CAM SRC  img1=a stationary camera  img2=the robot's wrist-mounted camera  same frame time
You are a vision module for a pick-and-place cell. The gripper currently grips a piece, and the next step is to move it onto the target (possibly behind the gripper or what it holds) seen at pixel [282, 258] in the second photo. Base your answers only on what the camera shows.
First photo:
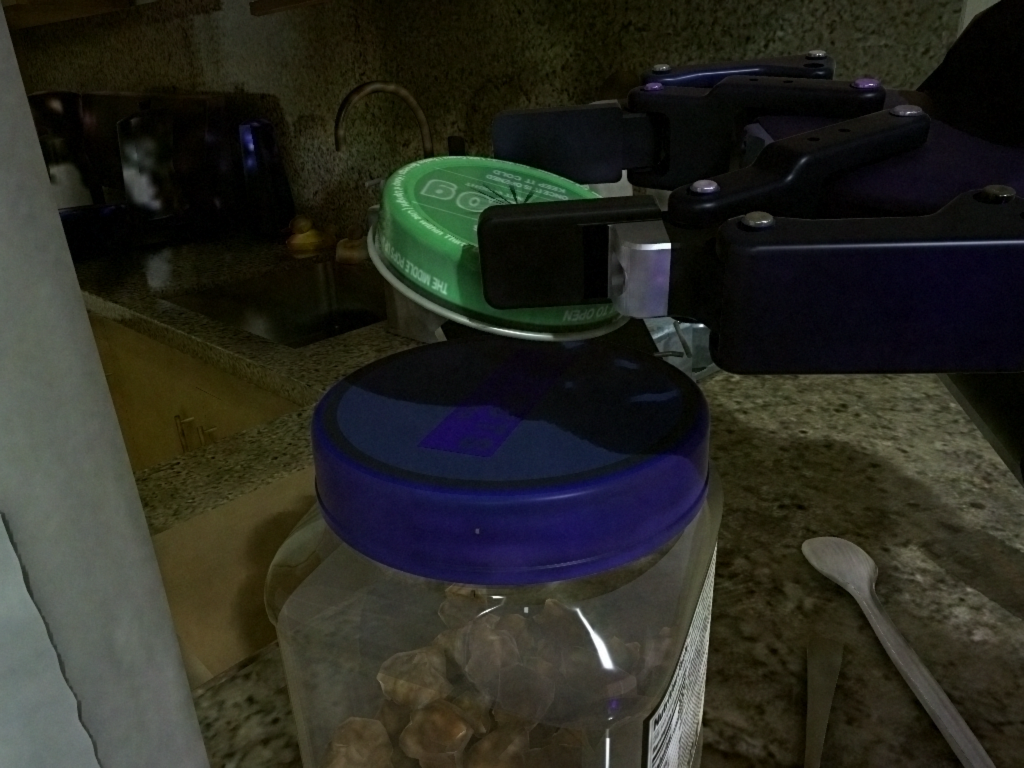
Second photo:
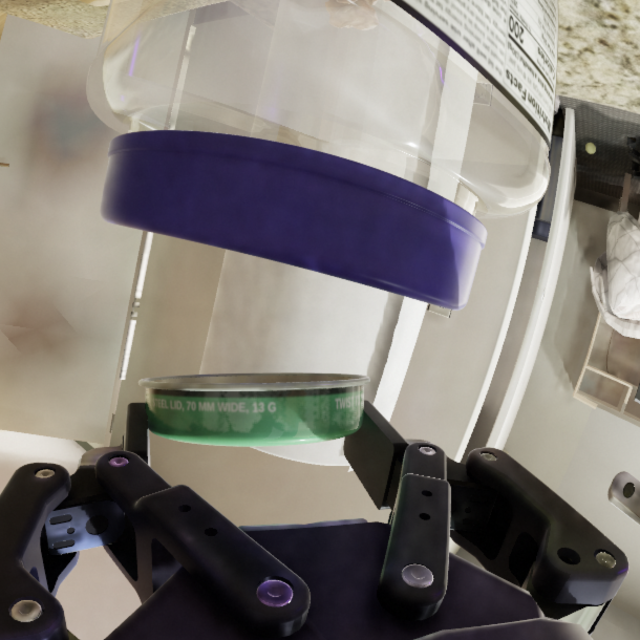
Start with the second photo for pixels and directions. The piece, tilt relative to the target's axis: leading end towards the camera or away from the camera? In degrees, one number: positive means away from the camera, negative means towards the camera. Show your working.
Leading end at (254, 377)
10 mm back along its center line: (254, 407)
If it were straight, that would be at (246, 405)
The difference has a component of 2.0 px towards the camera
At about 0.97 px/mm, that's 2.0 / 0.97 = 2.1 mm
Its back end leans asin(2.1 / 10) = 12° that way, so its leading end points away from the camera
Answer: 12

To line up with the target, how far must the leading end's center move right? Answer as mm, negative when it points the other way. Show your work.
Leading end at (254, 377), target at (282, 258)
Gap along the axis ≈ 38.8 mm
Pushed straight on, it lands at (283, 259)
Its miss has a component of 1.0 px right
Scale that way ≈ 3.24 px/mm
Offset = 1.0 / 3.24 = 0.3 mm
Answer: -0.3

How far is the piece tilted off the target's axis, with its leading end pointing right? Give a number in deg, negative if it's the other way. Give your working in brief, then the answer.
Leading end at (254, 377)
10 mm back along its center line: (254, 407)
If it were straight, that would be at (246, 405)
The difference has a component of 8.3 px right
At about 3.05 px/mm, that's 8.3 / 3.05 = 2.7 mm
Its back end leans asin(2.7 / 10) = 16° that way, so its leading end points left
Answer: -16
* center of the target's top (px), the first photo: (509, 394)
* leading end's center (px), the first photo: (505, 264)
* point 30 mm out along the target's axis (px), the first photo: (505, 295)
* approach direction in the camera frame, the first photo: [0.04, 0.92, 0.39]
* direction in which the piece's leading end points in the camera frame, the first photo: [-0.23, 0.79, 0.57]
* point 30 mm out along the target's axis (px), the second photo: (260, 350)
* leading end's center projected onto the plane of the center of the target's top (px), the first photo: (510, 394)
